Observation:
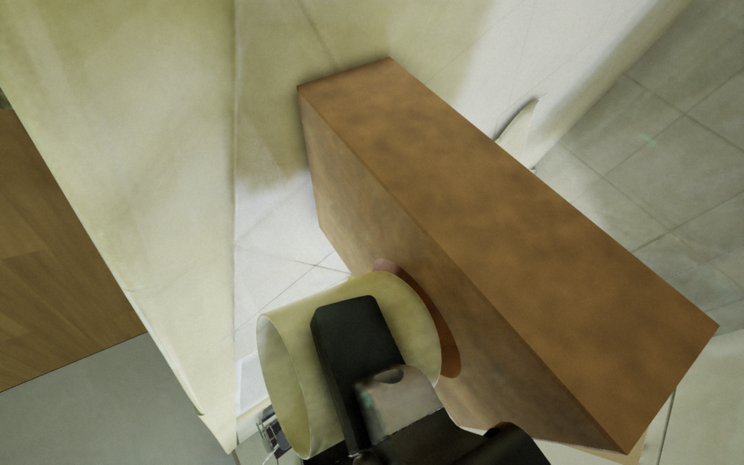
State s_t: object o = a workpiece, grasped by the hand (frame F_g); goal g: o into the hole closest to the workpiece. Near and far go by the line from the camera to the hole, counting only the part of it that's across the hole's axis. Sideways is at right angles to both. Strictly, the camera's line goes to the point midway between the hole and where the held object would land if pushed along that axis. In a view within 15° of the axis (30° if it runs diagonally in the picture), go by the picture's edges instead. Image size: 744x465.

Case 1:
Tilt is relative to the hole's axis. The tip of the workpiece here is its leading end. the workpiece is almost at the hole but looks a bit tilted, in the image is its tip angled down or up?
its tip is angled down.
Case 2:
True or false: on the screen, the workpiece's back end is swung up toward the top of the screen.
True
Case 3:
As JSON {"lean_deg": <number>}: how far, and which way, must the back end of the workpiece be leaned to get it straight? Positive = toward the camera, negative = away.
{"lean_deg": -20}
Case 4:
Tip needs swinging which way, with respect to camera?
Toward the camera.
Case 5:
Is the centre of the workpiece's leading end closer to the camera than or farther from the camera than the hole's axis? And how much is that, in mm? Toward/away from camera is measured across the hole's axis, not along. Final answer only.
Closer, 0.9 mm
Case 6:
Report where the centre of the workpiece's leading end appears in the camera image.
(392, 331)
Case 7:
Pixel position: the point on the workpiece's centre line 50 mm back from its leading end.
(285, 386)
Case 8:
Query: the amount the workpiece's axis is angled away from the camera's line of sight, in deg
57°
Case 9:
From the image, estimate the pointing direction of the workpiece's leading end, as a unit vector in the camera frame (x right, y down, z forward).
[0.79, -0.19, 0.58]
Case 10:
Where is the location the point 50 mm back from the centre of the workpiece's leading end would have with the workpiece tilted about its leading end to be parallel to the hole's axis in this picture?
(290, 404)
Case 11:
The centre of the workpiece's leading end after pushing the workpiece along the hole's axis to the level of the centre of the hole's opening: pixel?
(410, 317)
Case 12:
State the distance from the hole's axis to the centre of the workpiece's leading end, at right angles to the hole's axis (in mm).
1.0 mm
